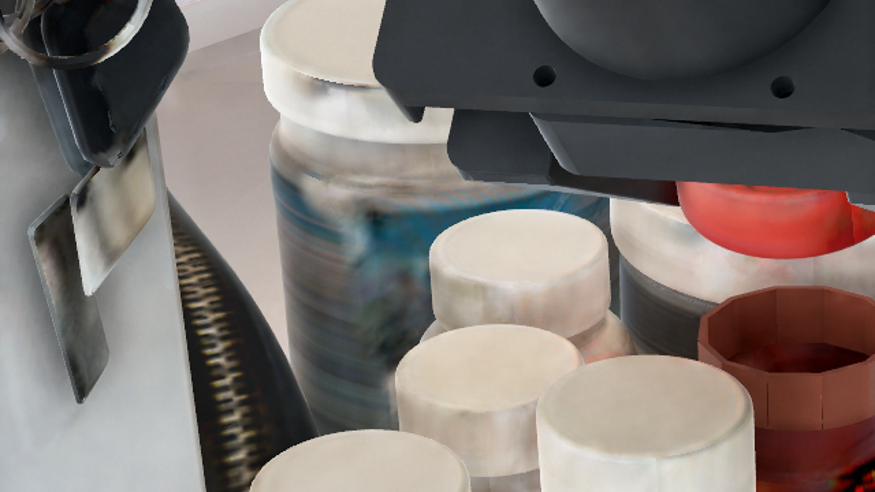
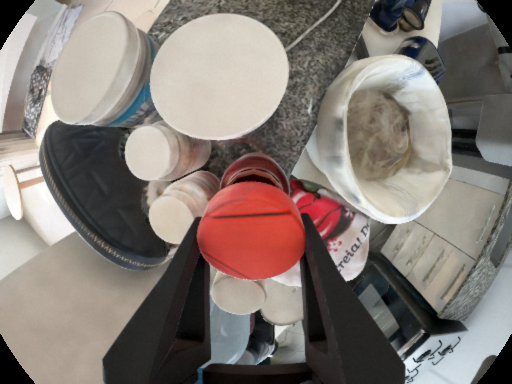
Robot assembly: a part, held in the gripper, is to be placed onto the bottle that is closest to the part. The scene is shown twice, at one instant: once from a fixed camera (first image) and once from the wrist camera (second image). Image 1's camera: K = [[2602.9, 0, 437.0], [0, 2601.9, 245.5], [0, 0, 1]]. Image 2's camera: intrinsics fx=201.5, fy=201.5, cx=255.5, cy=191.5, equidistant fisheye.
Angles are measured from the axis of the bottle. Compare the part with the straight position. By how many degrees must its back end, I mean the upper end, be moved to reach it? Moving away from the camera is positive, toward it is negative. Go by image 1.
+14°
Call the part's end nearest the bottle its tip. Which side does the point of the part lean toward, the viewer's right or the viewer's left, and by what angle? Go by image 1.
The viewer's right, 4°
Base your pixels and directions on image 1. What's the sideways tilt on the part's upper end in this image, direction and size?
Left, 4°
